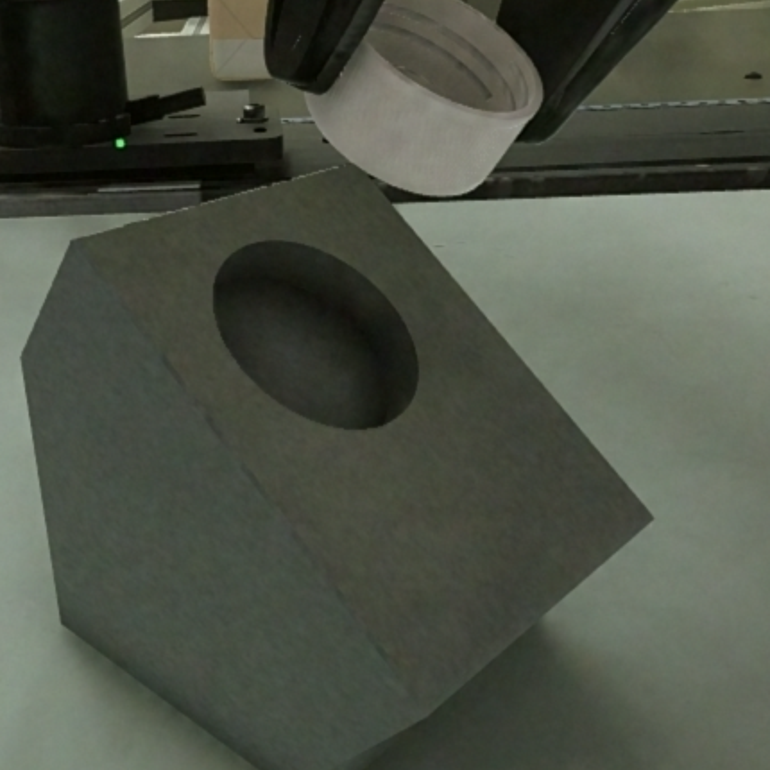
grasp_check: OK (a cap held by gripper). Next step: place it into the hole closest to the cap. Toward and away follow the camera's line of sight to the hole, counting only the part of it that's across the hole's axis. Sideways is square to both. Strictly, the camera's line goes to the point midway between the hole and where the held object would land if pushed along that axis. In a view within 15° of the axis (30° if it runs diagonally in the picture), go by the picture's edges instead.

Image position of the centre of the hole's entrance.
(319, 330)

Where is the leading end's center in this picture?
(393, 130)

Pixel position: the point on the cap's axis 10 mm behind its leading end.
(429, 69)

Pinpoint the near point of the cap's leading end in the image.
(359, 173)

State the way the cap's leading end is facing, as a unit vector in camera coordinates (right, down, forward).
[-0.34, 0.55, 0.76]

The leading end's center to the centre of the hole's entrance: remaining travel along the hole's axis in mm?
19 mm

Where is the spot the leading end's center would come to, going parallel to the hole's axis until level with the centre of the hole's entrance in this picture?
(328, 222)

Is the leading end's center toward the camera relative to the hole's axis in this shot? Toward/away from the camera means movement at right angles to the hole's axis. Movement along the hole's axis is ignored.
no

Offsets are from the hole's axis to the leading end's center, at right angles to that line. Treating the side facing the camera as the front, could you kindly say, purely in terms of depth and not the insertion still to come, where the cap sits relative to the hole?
Behind it

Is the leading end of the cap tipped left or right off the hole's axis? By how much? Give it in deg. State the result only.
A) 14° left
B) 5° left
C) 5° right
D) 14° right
C

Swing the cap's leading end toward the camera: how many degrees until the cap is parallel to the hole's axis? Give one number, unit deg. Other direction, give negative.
-1
